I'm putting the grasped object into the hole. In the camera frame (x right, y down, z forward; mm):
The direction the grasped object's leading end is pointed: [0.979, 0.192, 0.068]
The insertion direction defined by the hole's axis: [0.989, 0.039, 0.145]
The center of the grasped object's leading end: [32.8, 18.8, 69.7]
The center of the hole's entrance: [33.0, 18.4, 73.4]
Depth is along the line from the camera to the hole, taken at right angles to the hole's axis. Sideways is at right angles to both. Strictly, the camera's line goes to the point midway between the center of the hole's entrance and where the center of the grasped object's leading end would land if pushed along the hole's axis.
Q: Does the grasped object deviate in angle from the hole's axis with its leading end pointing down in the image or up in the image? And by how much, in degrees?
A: down, 10°

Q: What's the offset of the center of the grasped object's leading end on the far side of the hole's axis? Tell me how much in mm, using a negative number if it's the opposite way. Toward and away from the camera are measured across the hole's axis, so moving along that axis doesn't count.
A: -3.3

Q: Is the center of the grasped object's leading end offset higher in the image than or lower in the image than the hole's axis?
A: lower

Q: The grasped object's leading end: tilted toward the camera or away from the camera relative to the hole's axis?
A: toward
